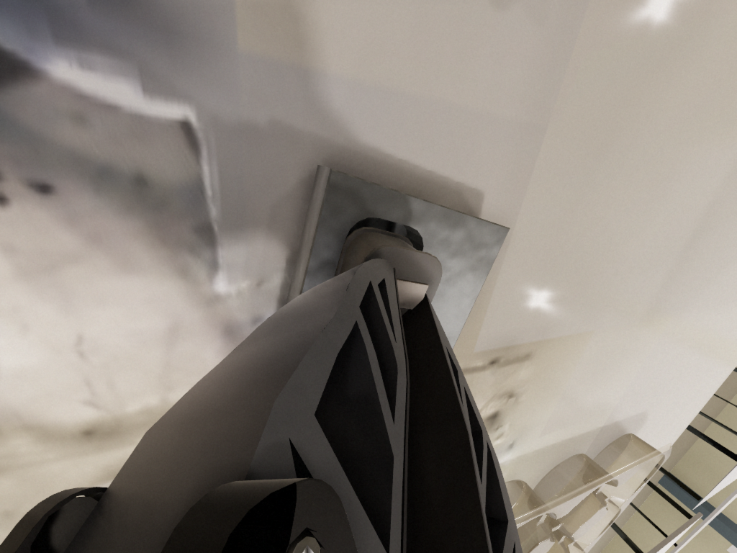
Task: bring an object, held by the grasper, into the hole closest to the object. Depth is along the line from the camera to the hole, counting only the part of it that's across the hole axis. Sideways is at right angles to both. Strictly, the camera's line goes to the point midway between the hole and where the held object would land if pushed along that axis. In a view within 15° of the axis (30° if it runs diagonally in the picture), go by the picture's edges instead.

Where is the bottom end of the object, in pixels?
[374, 266]
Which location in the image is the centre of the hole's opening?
[380, 264]
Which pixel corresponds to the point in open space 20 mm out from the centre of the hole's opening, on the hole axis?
[407, 288]
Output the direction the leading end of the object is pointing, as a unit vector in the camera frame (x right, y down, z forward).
[-0.32, -0.41, 0.86]
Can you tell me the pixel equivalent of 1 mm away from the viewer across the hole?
2.3
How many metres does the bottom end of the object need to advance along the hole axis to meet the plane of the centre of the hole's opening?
0.001 m
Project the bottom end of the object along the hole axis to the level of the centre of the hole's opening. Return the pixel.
[373, 265]
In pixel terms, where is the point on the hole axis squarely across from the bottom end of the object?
[382, 265]
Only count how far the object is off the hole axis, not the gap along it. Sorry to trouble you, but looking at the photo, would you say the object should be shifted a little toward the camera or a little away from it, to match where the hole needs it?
away
